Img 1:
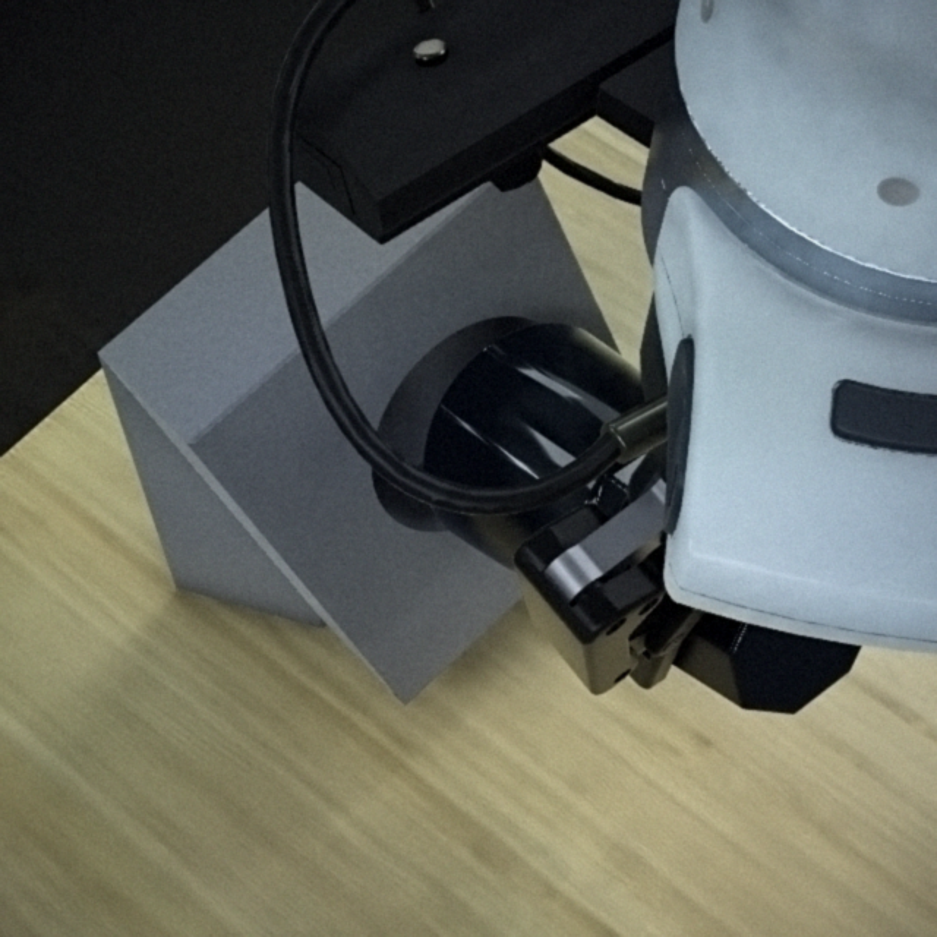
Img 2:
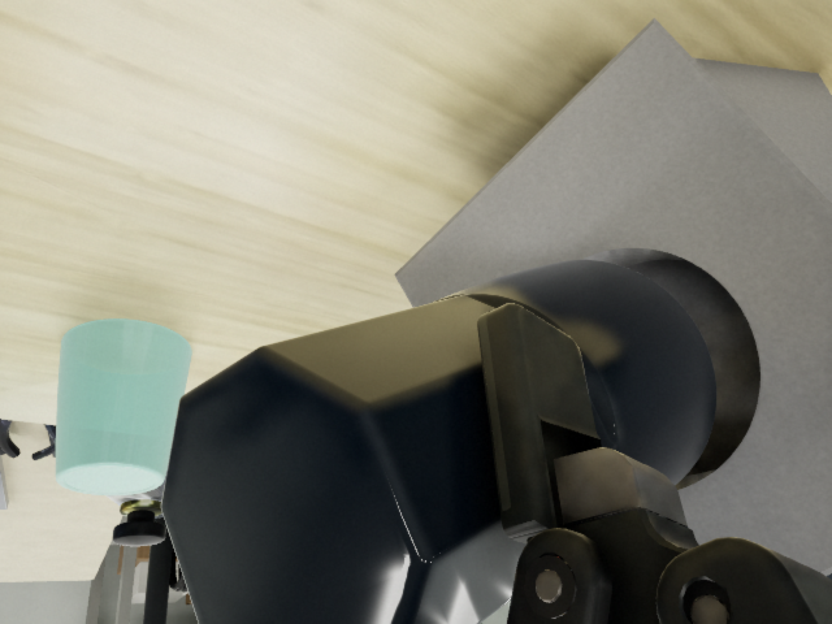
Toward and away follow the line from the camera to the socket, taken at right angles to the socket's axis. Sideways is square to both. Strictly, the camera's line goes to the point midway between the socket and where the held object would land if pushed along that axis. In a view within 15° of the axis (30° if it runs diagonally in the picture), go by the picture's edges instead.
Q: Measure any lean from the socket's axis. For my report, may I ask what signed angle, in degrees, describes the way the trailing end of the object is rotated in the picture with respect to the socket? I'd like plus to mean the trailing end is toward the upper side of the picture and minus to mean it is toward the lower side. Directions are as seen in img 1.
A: +3°
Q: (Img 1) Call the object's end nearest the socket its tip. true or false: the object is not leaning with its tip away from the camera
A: false
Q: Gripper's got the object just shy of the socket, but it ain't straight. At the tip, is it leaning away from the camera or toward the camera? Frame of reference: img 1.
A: Away
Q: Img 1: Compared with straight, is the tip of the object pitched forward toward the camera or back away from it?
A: The tip is pitched back away from the camera.
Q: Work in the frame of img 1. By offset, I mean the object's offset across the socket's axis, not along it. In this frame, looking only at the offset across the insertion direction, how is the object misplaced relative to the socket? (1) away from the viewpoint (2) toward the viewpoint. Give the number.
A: 1
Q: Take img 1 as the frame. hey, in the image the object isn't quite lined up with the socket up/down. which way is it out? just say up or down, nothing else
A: up
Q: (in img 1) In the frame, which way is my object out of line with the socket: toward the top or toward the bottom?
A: top
